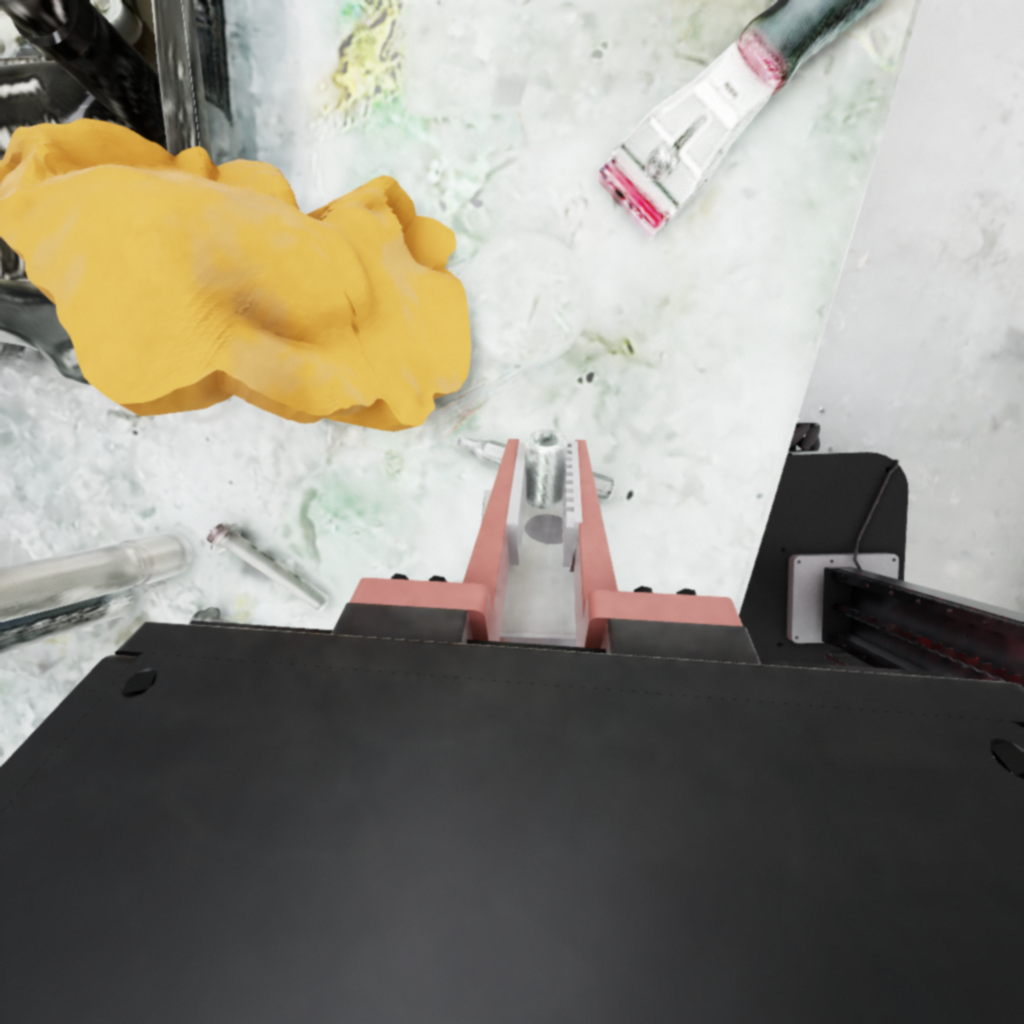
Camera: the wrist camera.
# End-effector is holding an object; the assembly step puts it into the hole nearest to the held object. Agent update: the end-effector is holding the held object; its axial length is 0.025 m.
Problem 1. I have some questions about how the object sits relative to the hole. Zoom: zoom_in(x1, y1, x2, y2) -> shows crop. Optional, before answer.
zoom_in(460, 410, 640, 590)
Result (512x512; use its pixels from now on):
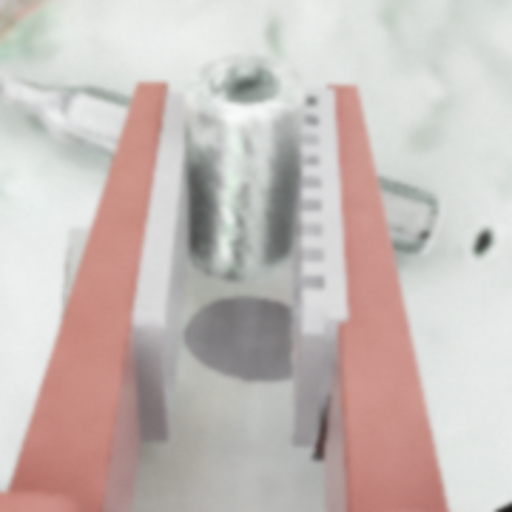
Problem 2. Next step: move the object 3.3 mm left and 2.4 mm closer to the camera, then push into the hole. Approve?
Not yet. That move goes the wrong way. Swing the object's tail end 5 degrees right and 8 degrees farther from the camera, pivoting on its leading end. Shift the object 3.3 mm right and 2.4 mm closer to the camera. Then guide it straight in.
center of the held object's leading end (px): (241, 251)
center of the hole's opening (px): (253, 339)
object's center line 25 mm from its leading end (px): (244, 86)
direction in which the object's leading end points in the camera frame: [0.04, 0.71, 0.70]
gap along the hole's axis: 12.1 mm
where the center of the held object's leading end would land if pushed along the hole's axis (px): (230, 324)
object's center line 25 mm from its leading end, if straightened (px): (266, 72)
